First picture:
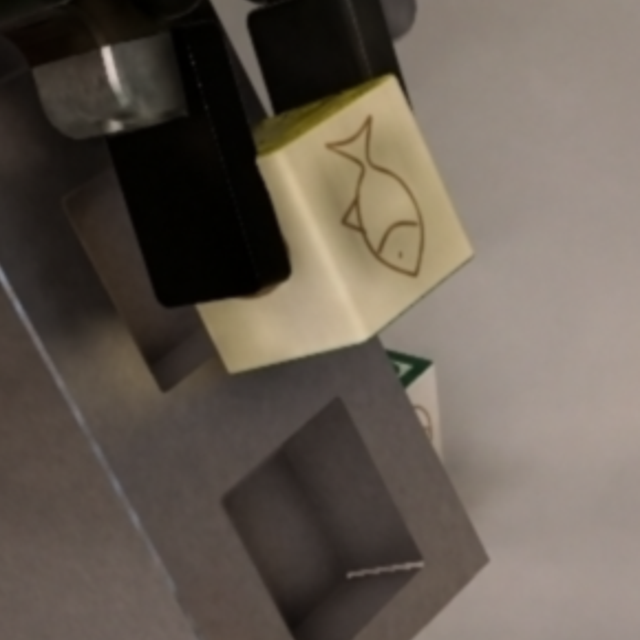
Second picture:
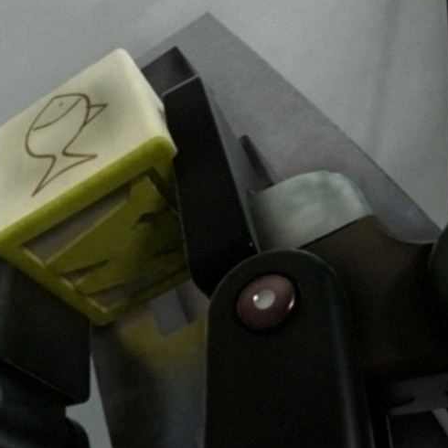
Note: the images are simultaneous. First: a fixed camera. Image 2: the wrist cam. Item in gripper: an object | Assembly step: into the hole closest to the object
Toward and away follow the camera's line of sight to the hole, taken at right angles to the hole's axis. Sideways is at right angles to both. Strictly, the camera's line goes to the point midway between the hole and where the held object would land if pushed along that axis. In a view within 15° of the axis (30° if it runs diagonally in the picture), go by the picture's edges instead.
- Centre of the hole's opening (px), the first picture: (179, 250)
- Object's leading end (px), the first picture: (244, 246)
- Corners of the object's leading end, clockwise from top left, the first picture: (136, 194), (262, 120), (344, 294), (226, 378)
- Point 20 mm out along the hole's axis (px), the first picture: (268, 221)
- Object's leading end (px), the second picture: (151, 232)
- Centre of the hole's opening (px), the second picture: (209, 226)
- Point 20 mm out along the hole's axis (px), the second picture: (158, 162)
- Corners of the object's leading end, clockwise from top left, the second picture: (80, 216), (193, 149), (248, 251), (99, 329)
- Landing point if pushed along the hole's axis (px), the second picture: (156, 237)
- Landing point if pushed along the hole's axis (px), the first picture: (236, 249)

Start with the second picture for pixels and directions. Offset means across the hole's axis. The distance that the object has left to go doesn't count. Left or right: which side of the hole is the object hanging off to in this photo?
left

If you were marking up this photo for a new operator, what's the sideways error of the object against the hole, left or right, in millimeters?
Left, 9.0 mm

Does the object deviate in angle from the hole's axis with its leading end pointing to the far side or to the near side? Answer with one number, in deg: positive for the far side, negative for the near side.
-1

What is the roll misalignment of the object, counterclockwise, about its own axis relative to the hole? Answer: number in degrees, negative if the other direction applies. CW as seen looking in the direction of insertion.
-1

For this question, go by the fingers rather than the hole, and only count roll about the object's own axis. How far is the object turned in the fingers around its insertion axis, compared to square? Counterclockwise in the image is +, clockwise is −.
8°

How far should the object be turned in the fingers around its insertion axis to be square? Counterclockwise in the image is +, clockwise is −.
-8°

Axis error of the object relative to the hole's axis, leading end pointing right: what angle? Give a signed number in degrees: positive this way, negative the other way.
-1

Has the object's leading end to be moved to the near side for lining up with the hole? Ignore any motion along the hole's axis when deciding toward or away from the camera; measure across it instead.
Yes

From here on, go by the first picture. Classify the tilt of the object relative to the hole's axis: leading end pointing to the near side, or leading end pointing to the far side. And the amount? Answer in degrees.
1° to the far side

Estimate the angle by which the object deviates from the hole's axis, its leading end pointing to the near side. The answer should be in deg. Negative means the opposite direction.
-1
